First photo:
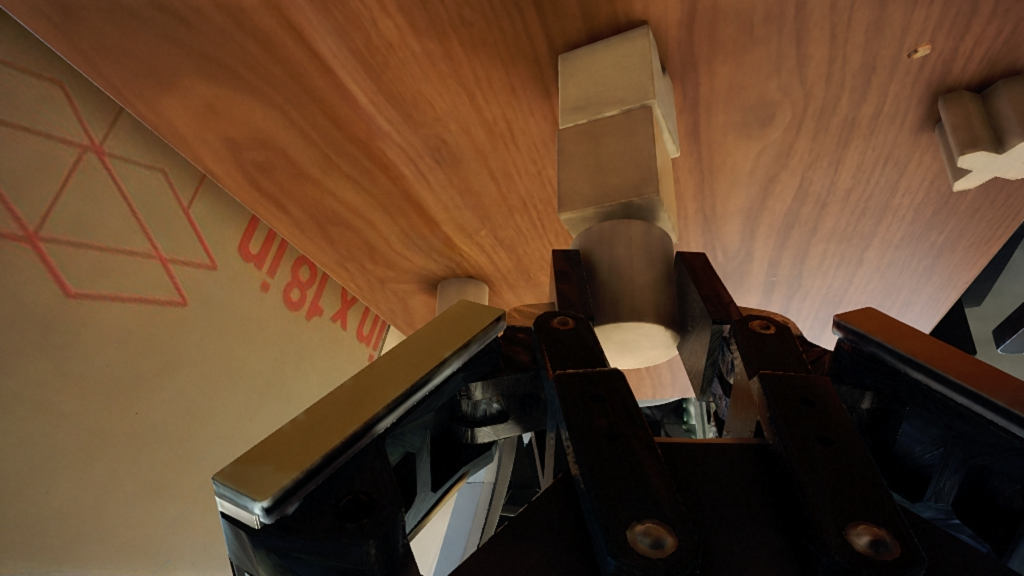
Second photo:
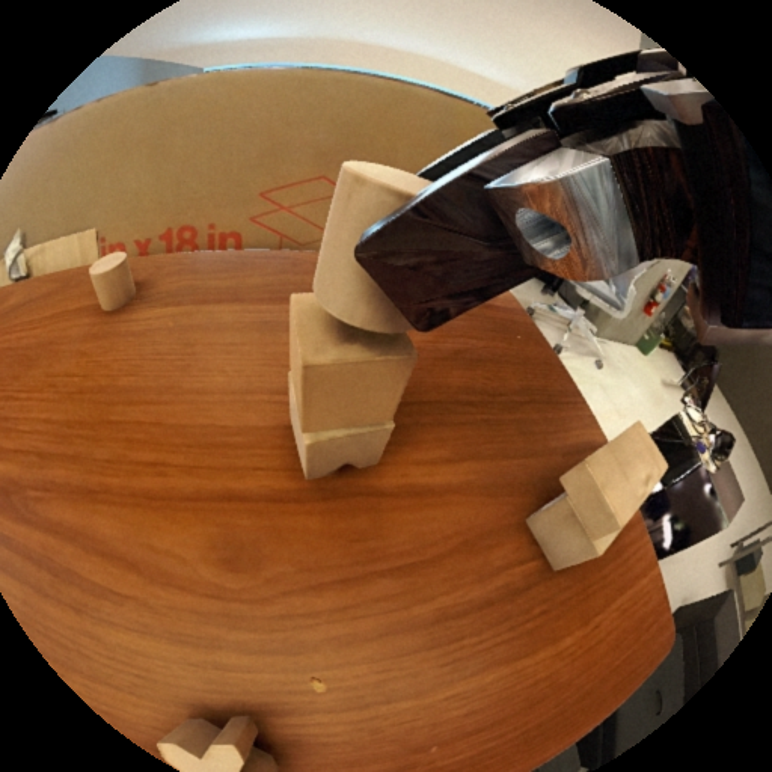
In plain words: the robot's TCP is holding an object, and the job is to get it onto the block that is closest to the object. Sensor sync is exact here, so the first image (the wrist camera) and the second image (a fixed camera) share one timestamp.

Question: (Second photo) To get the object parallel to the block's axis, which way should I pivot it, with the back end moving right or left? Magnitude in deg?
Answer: Left, 6°

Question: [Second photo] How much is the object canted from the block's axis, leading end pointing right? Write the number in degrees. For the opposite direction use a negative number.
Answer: -6

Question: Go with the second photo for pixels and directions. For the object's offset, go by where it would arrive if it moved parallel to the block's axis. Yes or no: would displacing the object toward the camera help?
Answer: Yes

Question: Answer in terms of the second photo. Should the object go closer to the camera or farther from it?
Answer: Closer
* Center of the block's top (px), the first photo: x=620, y=230
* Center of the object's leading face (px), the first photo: x=620, y=248
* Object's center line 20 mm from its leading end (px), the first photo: x=624, y=312
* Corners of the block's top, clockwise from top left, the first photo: x=555, y=215, x=659, y=194, x=681, y=243, x=587, y=260
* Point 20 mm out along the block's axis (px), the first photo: x=624, y=293
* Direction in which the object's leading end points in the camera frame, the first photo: [0.03, -0.87, 0.50]
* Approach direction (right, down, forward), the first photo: [0.01, -0.91, 0.41]
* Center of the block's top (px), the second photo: x=350, y=320
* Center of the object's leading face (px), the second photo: x=370, y=296
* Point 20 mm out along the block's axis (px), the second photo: x=363, y=251
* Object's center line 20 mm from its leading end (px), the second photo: x=396, y=223
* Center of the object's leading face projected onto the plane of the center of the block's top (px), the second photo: x=364, y=321
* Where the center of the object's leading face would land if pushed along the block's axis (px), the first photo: x=619, y=223

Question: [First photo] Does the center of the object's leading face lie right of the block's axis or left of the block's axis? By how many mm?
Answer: 0 mm
